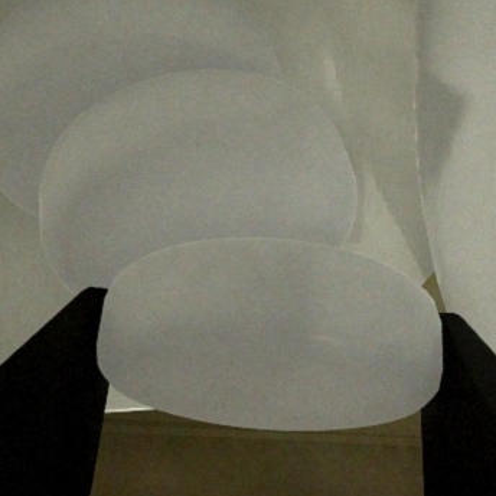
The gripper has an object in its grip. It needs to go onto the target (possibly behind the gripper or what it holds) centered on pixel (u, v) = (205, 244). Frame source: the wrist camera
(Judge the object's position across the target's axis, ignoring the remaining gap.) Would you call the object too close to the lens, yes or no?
No

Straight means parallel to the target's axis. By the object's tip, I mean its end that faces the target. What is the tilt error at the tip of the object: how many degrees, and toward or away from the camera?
12° toward the camera

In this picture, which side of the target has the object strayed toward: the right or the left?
It has strayed toward the right.

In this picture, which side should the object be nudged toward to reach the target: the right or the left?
It should be nudged toward the left.

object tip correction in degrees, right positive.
-16
